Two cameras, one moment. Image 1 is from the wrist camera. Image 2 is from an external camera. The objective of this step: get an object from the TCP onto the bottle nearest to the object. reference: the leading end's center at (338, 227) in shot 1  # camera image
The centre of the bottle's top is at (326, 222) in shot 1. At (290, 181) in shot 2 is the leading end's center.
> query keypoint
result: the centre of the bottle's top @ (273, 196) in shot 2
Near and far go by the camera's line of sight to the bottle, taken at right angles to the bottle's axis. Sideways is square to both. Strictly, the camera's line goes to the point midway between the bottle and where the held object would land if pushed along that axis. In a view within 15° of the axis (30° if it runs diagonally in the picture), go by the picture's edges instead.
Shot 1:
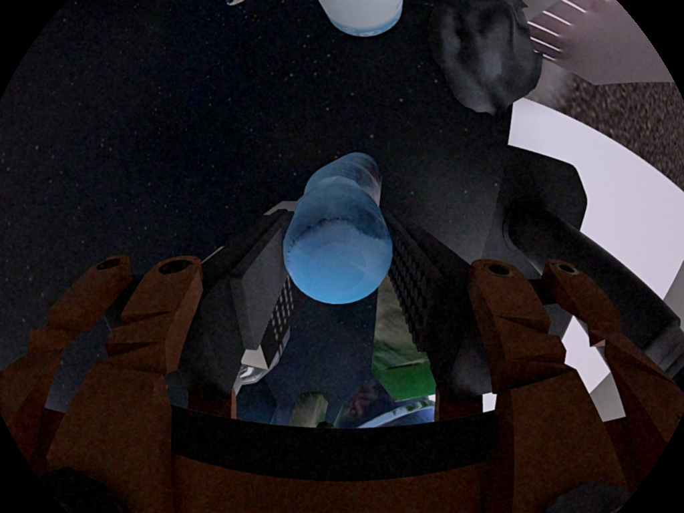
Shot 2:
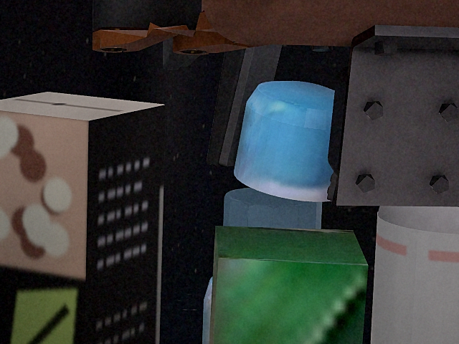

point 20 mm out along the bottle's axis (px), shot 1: (315, 239)
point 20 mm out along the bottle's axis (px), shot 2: (275, 137)
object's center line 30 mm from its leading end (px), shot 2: (306, 95)
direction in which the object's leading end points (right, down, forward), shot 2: [-0.16, 0.94, 0.29]
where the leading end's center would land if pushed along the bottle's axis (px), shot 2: (289, 198)
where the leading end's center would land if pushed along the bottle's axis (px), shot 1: (340, 223)

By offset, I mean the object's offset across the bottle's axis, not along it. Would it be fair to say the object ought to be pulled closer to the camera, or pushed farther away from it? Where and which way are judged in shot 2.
pushed

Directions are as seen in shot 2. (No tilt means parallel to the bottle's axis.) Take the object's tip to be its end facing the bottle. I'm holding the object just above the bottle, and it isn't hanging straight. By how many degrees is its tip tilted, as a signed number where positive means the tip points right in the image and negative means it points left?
-8°

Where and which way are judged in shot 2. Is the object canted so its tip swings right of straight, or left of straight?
Left

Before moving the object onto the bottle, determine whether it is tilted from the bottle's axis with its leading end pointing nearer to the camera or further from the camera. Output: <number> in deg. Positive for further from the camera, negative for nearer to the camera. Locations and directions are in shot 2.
7

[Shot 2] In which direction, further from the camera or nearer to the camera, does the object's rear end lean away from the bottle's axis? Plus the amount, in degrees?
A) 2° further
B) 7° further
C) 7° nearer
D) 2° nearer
C

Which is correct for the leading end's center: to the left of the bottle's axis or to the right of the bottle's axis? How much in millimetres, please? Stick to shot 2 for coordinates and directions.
right, 5.6 mm

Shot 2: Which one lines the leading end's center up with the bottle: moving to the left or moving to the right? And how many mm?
left, 5.6 mm
